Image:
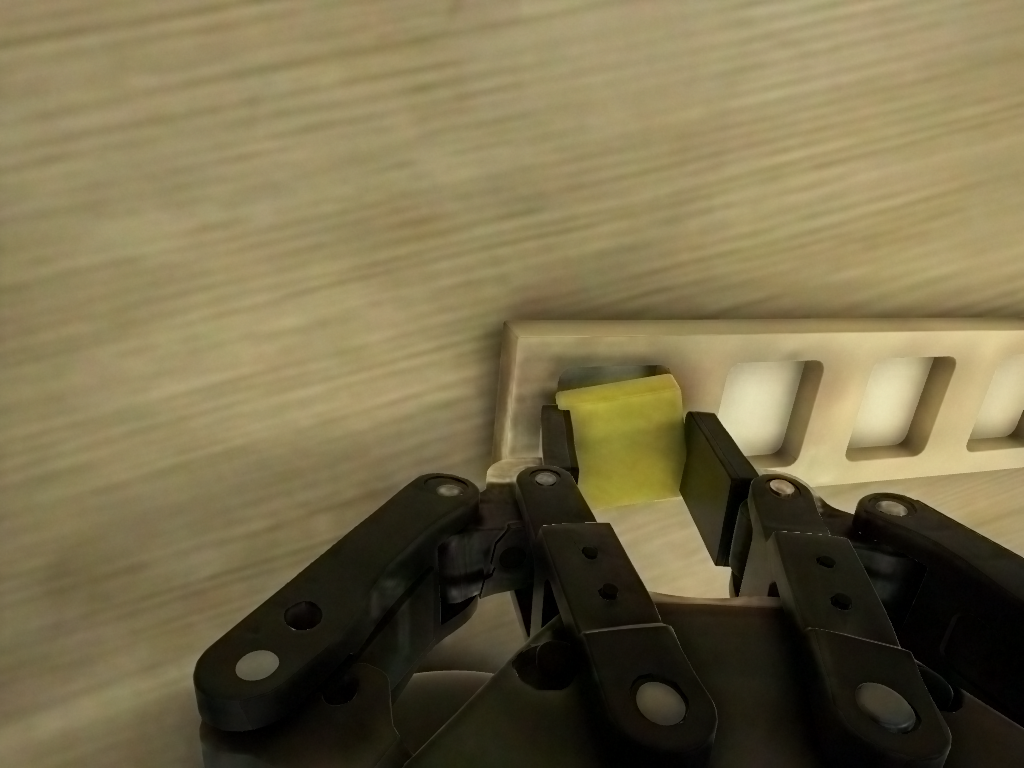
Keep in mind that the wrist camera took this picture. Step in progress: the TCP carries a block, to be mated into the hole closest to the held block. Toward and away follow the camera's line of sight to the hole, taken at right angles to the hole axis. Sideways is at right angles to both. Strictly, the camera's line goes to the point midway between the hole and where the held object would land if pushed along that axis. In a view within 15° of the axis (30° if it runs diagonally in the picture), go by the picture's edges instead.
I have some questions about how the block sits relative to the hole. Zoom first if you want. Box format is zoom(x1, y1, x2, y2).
zoom(490, 280, 760, 550)
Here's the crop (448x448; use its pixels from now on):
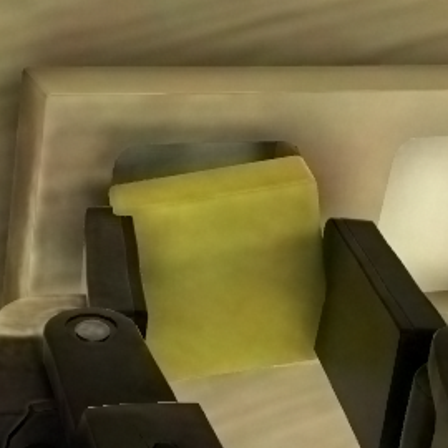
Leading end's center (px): (215,256)
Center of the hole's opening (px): (196,243)
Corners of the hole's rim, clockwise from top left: (116,144), (305,140), (268,329), (90,343)
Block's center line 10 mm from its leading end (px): (225,285)
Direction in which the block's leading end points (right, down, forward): [0.00, -0.38, 0.92]
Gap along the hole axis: 7.8 mm
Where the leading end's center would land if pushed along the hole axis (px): (196,234)
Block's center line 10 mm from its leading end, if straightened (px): (242,286)
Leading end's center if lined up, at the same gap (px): (216,264)
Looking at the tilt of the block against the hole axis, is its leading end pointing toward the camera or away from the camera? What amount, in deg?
12° away
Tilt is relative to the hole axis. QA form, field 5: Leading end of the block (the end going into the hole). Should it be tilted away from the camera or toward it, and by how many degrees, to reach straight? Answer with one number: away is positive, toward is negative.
-12°
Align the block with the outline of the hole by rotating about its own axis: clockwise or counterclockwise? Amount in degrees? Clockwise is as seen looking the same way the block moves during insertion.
16° clockwise
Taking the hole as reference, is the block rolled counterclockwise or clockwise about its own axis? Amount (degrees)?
16° counterclockwise
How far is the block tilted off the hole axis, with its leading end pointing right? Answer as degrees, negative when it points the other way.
11
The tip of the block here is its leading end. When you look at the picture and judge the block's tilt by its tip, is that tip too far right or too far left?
The tip is too far right.
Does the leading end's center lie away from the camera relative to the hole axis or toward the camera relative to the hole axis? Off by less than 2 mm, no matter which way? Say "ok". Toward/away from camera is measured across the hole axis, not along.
ok
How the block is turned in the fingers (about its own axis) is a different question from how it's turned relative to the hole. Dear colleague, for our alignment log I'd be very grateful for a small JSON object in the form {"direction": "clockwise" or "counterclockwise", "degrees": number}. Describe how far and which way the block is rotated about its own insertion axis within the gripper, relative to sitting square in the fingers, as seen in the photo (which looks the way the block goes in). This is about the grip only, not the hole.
{"direction": "counterclockwise", "degrees": 13}
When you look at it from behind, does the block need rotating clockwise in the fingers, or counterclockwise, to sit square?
clockwise
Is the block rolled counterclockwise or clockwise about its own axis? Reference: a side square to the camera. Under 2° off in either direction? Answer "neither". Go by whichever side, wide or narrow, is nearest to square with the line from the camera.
Clockwise
